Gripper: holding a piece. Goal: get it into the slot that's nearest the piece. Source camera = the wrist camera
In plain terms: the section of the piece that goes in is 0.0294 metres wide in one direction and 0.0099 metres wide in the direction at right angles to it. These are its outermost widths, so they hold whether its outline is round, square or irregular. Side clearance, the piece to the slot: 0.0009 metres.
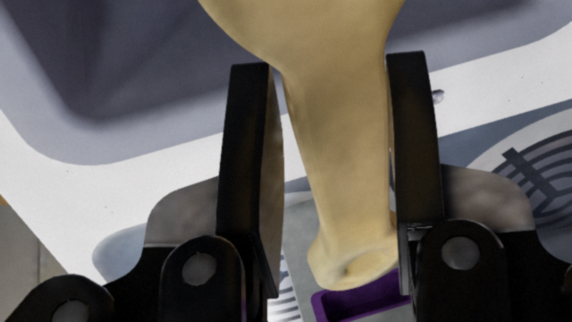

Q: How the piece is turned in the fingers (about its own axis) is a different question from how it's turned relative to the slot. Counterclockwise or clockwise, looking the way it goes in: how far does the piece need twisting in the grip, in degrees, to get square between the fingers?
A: clockwise, 21 degrees
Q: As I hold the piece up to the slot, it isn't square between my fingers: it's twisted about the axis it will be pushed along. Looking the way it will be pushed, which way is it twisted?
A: Counterclockwise
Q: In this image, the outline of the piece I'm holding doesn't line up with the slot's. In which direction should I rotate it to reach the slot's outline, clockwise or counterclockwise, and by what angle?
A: Clockwise, 6°.
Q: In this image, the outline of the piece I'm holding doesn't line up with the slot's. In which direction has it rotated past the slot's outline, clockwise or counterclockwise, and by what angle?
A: Counterclockwise, 6°.
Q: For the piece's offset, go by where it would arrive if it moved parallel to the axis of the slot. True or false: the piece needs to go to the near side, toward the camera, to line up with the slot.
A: False
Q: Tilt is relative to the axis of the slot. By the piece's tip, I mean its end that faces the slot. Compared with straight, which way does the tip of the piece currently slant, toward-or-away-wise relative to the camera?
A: Away from the camera
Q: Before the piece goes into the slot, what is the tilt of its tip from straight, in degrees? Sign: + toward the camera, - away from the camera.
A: -5°
